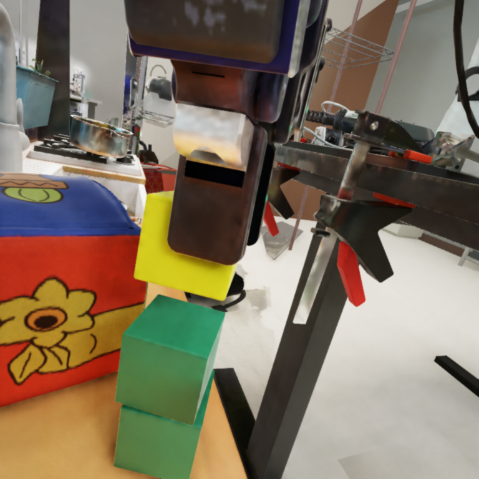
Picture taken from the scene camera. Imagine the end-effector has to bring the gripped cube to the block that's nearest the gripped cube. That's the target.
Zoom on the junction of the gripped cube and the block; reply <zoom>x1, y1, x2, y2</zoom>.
<zoom>60, 220, 260, 420</zoom>
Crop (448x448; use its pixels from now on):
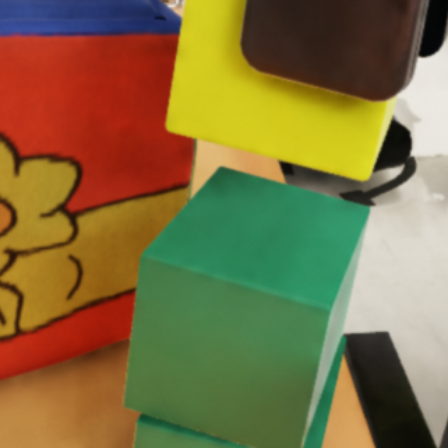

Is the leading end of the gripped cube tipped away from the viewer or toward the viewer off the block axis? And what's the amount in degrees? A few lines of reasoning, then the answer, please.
Leading end at (291, 125)
10 mm back along its center line: (303, 64)
If it were straight, that would be at (302, 66)
The difference has a component of 2.2 px away from the viewer
At about 2.36 px/mm, that's 2.2 / 2.36 = 0.9 mm
Its top leans asin(0.9 / 10) = 5° that way, so its leading end points toward the viewer
=> 5° toward

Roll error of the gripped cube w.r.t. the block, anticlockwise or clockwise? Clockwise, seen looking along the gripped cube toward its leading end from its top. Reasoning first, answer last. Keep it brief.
Across its leading end, its midline runs from (202, 102) to (381, 148)
Matched to the block, that would run from (203, 101) to (380, 149)
So it's rolled about 2° anticlockwise
=> Anticlockwise

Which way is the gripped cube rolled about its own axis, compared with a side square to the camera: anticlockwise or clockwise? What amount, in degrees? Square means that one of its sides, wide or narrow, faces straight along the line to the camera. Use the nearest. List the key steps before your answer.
Across its leading end, its midline runs from (202, 102) to (381, 148)
Square to the camera, that would run from (197, 108) to (381, 142)
So it's rolled about 11° clockwise
=> 11° clockwise

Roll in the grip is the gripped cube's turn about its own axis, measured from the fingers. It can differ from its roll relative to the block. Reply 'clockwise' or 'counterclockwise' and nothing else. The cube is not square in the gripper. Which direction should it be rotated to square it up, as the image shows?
clockwise
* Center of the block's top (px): (268, 226)
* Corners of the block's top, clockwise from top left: (220, 162), (372, 205), (331, 309), (137, 251)
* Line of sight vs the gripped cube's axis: 69°
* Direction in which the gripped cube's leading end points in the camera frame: [-0.23, 0.95, 0.21]

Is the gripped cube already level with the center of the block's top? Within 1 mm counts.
No
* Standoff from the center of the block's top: 18.2 mm
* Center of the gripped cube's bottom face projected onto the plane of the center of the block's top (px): (272, 224)
